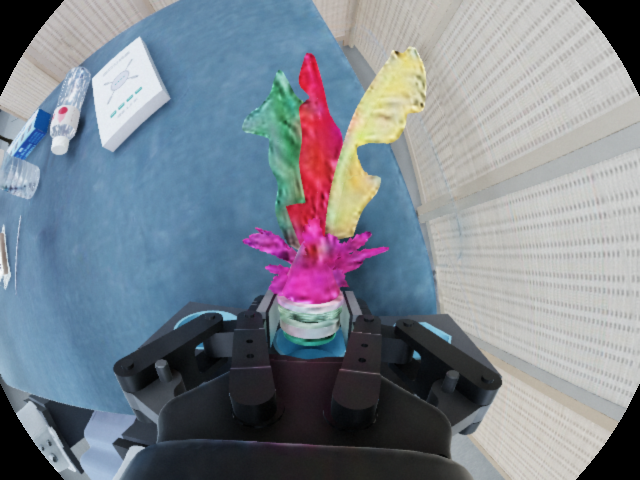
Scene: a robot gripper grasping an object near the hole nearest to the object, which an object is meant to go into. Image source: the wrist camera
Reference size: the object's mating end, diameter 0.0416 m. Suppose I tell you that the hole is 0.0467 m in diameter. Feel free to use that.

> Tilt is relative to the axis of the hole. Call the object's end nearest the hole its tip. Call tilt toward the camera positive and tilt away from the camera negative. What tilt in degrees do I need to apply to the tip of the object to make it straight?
-4°

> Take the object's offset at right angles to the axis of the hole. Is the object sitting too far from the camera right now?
Yes

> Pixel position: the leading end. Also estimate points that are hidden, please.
(309, 332)

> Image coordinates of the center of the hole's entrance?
(312, 339)

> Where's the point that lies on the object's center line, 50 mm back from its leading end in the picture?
(311, 258)

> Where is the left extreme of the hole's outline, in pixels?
(276, 337)

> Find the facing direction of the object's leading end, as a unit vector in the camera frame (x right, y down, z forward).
[-0.04, 0.99, 0.14]

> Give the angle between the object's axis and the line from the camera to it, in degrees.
60°

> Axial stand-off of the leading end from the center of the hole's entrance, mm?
3.4 mm

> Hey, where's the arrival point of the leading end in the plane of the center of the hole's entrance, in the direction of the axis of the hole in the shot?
(309, 336)

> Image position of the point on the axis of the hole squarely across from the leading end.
(312, 335)

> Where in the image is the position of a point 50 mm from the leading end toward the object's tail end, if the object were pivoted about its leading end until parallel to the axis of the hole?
(311, 259)
